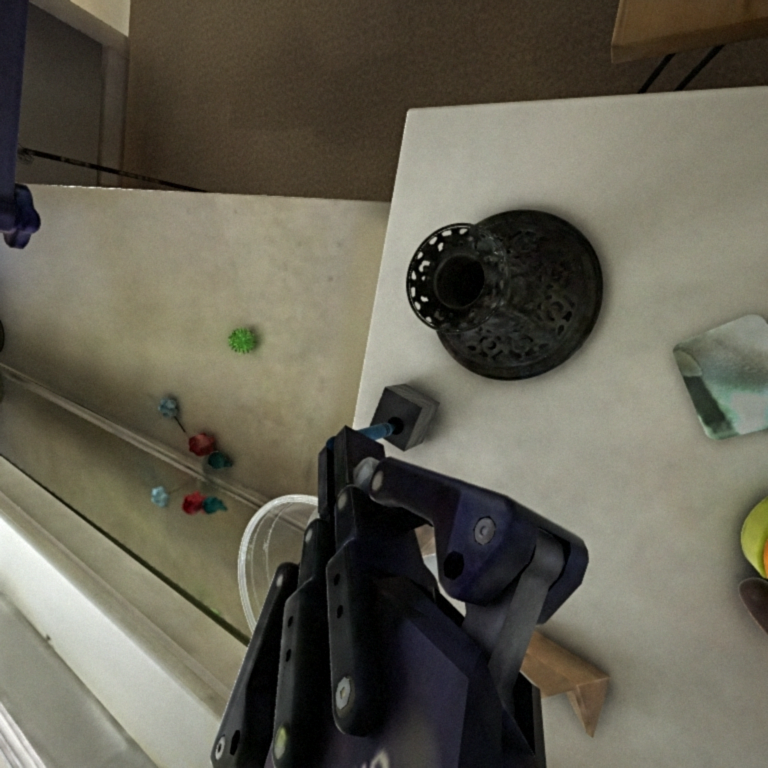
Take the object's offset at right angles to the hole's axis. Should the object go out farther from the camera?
No
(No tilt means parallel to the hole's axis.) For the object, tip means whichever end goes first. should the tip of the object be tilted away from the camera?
no
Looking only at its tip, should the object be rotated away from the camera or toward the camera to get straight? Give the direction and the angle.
Toward the camera, 11°
